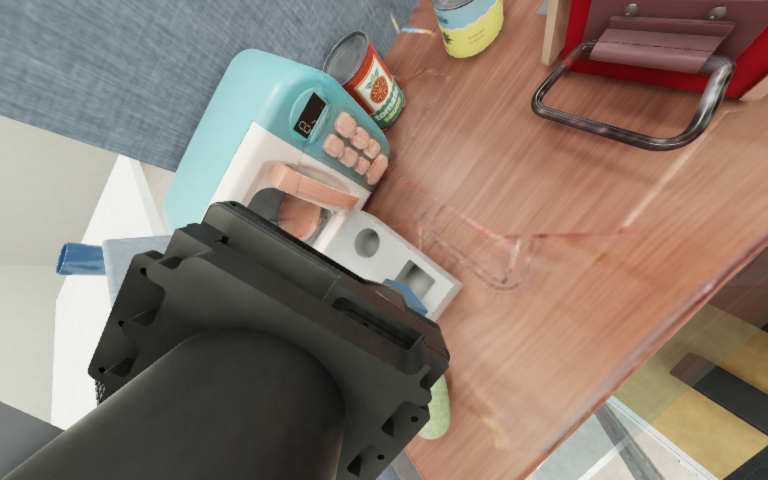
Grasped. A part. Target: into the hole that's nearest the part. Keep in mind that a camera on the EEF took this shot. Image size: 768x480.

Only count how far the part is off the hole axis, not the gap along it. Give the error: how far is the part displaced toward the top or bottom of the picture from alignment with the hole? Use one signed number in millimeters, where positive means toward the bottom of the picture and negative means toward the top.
+22.2 mm
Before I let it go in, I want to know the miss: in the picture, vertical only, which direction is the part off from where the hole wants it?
Down
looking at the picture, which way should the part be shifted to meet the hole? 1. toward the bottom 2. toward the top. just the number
2
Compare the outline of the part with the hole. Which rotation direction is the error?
Clockwise
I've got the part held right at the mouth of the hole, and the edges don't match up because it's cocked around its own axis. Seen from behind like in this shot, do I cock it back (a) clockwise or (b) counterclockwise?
b
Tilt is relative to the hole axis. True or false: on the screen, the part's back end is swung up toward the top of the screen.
True
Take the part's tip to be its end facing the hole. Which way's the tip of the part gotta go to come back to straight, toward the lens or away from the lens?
Away
